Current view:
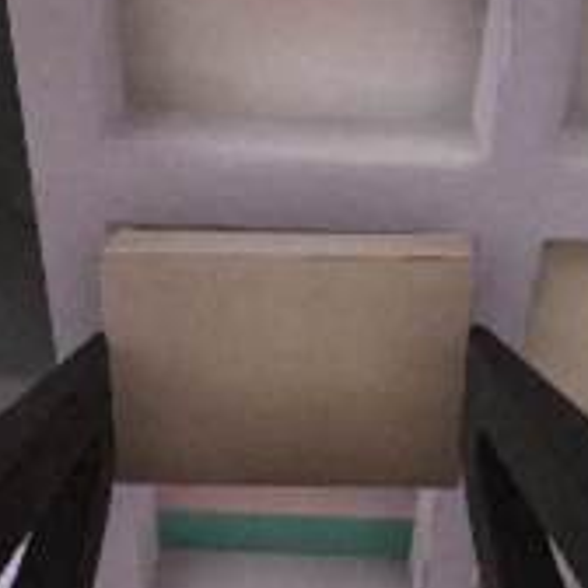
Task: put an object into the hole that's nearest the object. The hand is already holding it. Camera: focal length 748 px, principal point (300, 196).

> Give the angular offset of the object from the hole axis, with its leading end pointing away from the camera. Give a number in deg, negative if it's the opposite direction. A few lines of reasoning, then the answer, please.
If it were straight, the object would be seen about 38° from end-on
It's seen about 27° from end-on
Its back end leans 38 - 27 = 11° nearer to the camera, so its leading end points further from the camera
Answer: 11
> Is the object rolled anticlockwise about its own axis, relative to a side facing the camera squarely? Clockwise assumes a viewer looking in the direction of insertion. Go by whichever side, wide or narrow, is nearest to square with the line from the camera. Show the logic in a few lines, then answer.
Across its leading end, its midline runs from (123, 343) to (455, 347)
Square to the camera, that would run from (122, 335) to (454, 355)
So it's rolled about 3° anticlockwise
Answer: Yes
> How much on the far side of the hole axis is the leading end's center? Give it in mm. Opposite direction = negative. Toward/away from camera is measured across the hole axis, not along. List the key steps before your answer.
Leading end at (288, 345), hole at (289, 338)
Gap along the axis ≈ 5.0 mm
Pushed straight in, it lands at (289, 326)
Its miss has a component of 12.2 px nearer to the camera
Scale that way ≈ 4.95 px/mm
Offset = 12.2 / 4.95 = 2.5 mm
Answer: -2.5
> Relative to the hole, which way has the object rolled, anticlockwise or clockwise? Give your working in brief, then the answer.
Across its leading end, its midline runs from (123, 343) to (455, 347)
Matched to the hole, that would run from (122, 339) to (454, 351)
So it's rolled about 2° anticlockwise
Answer: Anticlockwise
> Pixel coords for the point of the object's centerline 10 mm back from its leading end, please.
(286, 376)
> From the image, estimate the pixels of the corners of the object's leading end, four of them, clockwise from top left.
(116, 230), (462, 234), (448, 451), (129, 447)
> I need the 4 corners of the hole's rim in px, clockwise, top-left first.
(108, 222), (478, 236), (446, 438), (127, 426)
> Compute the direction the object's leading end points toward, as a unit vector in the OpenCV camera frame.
[0.01, -0.26, 0.97]
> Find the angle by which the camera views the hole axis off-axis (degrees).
37°
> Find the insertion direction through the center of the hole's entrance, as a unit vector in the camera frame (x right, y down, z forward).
[0.02, -0.44, 0.90]
